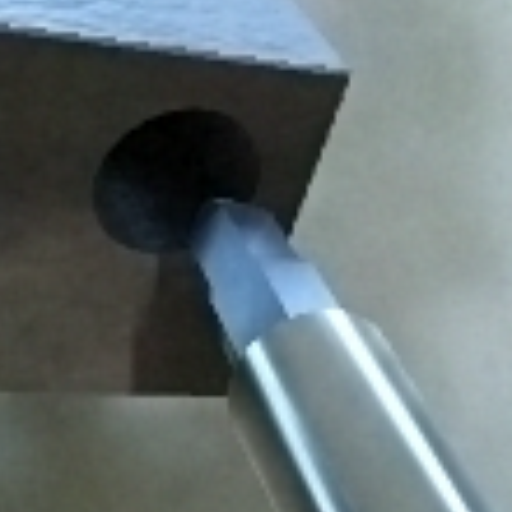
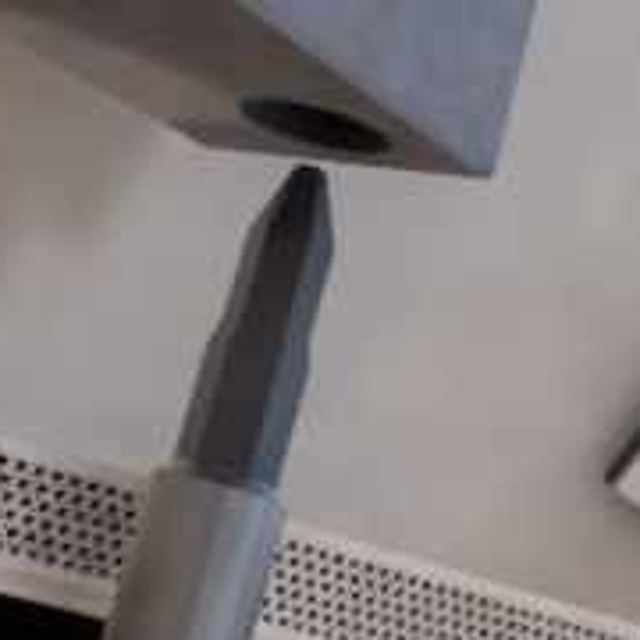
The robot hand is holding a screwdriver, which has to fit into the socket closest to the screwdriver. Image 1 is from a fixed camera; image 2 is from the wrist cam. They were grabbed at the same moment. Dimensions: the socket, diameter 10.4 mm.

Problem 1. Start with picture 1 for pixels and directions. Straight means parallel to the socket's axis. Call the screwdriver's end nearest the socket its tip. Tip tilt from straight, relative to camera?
5° away from the camera.
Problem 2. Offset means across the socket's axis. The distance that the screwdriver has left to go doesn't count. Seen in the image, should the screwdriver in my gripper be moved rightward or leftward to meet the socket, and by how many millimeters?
Leftward, 0.9 mm
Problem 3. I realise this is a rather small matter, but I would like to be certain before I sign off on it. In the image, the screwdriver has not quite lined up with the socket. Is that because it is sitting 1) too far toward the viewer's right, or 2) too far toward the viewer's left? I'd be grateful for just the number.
1
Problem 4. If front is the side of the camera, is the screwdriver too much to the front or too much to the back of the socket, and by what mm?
Too much to the back, 1.7 mm.
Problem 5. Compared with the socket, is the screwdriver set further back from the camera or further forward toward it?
Further back
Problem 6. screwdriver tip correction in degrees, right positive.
-2
